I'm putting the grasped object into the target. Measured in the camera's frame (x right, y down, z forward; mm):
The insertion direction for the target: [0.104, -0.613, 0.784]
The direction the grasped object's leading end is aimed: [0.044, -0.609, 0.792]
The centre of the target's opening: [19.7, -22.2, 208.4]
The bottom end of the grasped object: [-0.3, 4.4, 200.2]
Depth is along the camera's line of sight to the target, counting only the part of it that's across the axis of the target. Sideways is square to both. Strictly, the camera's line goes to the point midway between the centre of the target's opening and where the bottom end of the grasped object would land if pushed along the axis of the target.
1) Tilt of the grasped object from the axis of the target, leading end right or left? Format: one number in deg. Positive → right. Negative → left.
-3

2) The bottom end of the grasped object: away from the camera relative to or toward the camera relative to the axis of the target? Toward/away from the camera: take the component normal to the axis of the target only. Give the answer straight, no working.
away

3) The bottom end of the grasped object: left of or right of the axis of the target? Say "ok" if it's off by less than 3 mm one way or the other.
left

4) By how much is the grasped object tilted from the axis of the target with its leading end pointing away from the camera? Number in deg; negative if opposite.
1
